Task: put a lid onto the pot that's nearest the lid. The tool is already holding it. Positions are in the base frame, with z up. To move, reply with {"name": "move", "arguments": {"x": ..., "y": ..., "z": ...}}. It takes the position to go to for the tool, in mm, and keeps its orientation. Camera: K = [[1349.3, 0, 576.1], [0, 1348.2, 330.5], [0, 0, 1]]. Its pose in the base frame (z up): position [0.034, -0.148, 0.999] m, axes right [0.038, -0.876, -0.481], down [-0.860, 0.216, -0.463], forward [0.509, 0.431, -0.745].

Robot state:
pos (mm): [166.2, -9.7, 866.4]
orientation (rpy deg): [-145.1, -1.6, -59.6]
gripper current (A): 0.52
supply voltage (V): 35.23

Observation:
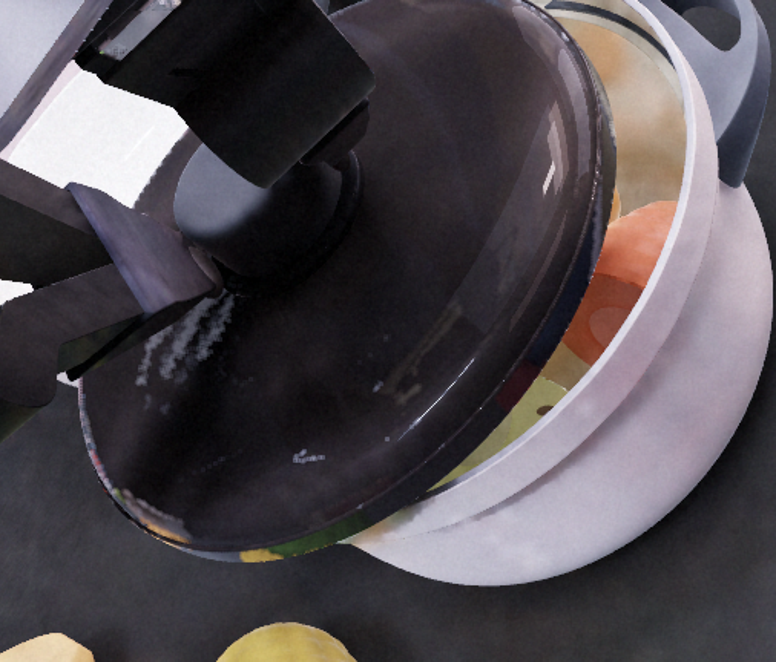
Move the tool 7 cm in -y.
{"name": "move", "arguments": {"x": 166.2, "y": -79.7, "z": 866.4}}

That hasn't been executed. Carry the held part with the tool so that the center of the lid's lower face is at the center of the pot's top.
{"name": "move", "arguments": {"x": 174.3, "y": -19.6, "z": 862.8}}
